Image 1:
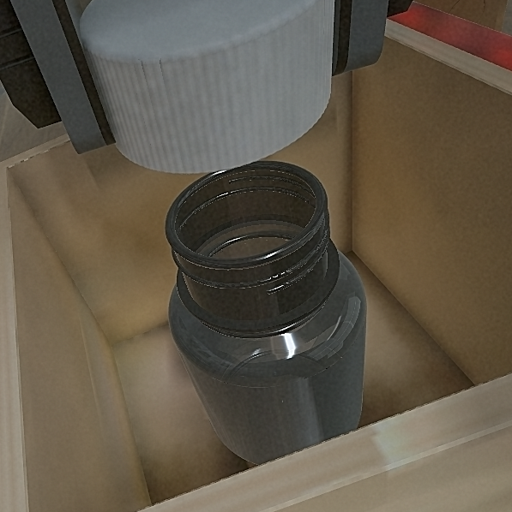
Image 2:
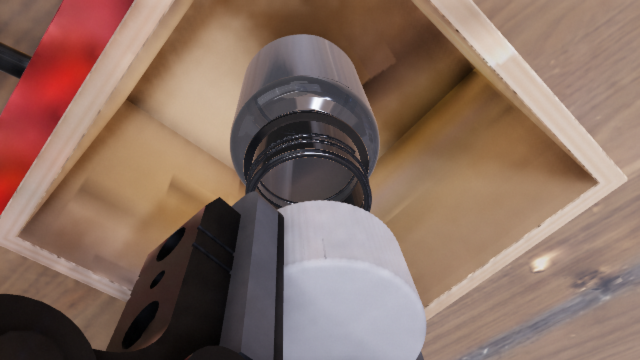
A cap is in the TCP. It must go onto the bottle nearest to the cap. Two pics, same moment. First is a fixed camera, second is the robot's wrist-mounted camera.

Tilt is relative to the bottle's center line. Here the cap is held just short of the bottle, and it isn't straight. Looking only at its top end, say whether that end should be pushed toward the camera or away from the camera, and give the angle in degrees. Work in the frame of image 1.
Away from the camera, 4°

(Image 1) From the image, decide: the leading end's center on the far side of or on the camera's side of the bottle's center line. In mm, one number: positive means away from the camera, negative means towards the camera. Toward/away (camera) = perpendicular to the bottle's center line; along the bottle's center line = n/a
-0.3

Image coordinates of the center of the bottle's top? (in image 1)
[241, 206]

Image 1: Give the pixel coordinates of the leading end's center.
[214, 104]

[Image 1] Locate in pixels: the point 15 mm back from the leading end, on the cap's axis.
[200, 12]

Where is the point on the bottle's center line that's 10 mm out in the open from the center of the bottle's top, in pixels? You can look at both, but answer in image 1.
[232, 165]

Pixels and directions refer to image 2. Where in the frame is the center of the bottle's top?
[309, 206]

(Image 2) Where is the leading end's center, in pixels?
[316, 274]

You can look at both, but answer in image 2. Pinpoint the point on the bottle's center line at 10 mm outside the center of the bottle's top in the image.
[310, 232]

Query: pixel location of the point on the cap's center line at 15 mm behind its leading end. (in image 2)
[323, 328]

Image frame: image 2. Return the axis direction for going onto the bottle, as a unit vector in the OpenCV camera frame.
[-0.06, -0.55, 0.83]

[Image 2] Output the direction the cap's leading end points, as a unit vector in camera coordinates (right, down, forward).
[-0.09, -0.47, 0.88]

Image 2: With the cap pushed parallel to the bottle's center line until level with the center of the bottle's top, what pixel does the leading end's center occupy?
[311, 208]

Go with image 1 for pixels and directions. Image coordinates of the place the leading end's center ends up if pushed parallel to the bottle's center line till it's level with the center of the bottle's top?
[236, 208]
